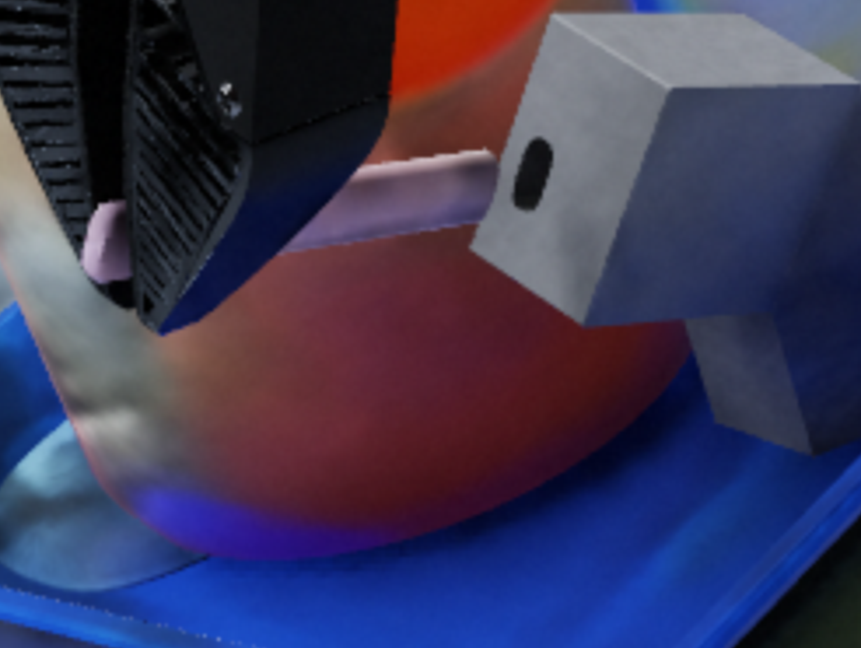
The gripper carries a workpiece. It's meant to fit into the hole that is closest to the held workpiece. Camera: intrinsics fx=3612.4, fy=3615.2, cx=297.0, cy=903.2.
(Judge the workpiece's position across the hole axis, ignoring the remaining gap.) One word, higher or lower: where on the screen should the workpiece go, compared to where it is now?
higher
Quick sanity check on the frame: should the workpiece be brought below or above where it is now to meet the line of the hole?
Above
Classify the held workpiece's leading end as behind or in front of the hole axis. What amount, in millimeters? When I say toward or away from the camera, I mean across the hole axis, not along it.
3 mm in front
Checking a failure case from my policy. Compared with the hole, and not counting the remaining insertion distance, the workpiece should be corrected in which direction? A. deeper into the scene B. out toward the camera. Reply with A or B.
A
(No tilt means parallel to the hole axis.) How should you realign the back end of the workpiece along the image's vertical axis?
Tilt it up
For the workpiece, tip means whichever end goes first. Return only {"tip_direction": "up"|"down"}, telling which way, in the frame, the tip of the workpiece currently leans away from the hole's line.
{"tip_direction": "up"}
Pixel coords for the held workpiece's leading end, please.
(487, 185)
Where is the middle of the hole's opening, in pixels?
(532, 175)
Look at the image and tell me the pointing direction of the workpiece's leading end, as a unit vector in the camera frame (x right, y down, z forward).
[0.70, -0.23, 0.67]
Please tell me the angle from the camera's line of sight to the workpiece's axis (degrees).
42
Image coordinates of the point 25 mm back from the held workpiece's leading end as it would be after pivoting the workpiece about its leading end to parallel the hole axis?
(382, 190)
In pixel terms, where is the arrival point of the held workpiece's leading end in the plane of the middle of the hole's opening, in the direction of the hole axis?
(546, 182)
